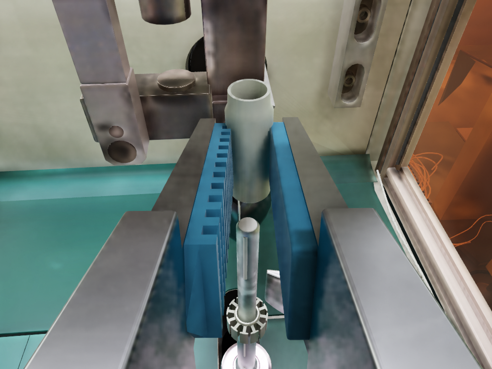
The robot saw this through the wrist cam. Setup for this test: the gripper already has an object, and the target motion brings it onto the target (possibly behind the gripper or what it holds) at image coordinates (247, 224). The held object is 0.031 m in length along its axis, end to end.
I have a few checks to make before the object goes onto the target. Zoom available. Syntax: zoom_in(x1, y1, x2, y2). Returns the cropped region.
zoom_in(130, 90, 320, 280)
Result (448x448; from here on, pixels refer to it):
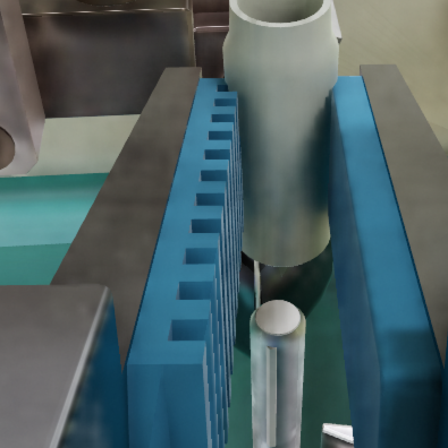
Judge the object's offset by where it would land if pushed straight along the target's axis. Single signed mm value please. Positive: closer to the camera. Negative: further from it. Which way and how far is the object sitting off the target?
2.2
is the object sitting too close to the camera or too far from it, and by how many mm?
too close to the camera, 2.2 mm
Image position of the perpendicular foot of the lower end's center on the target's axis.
(278, 220)
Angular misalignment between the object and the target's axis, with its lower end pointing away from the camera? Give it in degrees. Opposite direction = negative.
+0.3
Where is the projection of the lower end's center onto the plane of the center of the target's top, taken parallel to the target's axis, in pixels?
(281, 330)
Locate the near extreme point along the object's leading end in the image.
(282, 269)
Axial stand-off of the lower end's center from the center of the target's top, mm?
17.7 mm
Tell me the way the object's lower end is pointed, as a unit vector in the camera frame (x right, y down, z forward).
[0.02, 0.71, 0.71]
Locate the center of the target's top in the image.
(277, 316)
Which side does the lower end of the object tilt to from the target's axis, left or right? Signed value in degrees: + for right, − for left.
+1.1
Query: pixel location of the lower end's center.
(282, 234)
